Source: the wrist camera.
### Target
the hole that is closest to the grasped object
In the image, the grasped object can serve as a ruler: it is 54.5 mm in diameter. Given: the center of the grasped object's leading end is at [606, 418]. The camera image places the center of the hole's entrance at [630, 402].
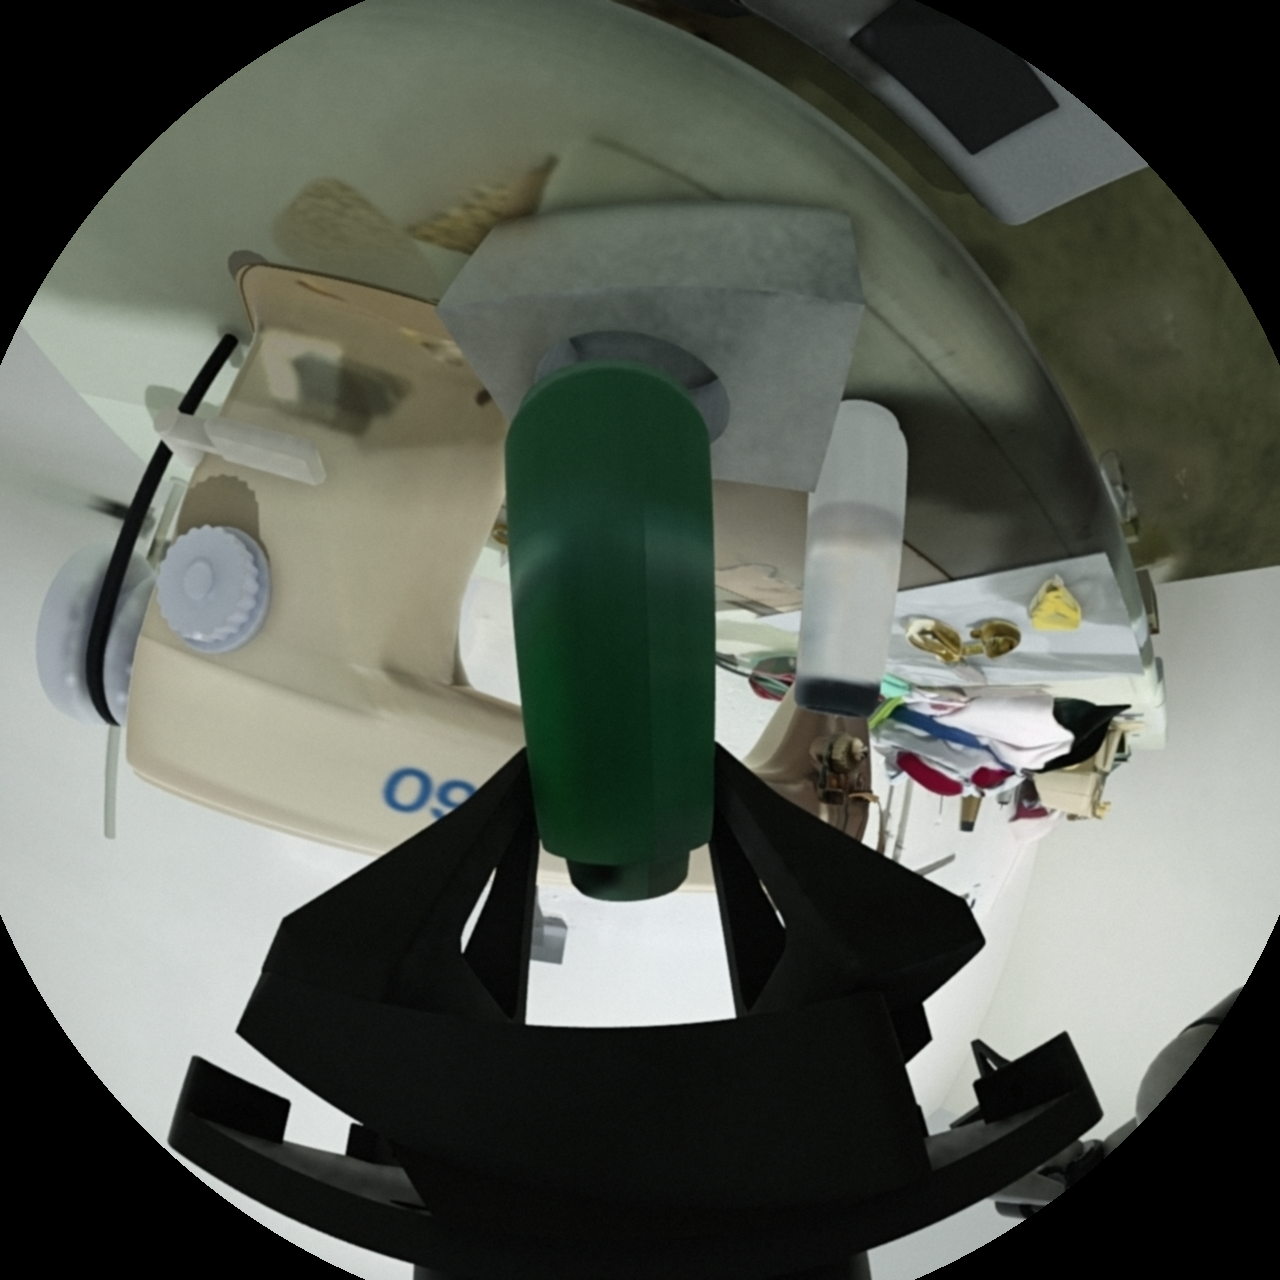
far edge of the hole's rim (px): [614, 451]
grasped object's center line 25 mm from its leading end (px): [609, 495]
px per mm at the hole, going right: 3.5
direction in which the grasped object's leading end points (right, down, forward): [-0.06, -0.98, 0.18]
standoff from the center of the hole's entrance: 6.9 mm
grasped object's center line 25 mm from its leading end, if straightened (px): [584, 493]
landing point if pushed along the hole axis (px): [611, 400]
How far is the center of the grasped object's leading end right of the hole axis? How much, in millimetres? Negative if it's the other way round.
-5.3
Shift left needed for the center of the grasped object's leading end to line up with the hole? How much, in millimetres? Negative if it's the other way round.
-5.3
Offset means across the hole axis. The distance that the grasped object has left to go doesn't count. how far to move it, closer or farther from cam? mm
closer, 1.2 mm
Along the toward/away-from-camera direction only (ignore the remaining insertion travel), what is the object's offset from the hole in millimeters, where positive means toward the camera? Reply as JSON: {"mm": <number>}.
{"mm": -1.2}
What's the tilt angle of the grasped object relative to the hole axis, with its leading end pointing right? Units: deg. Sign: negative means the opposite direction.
-15
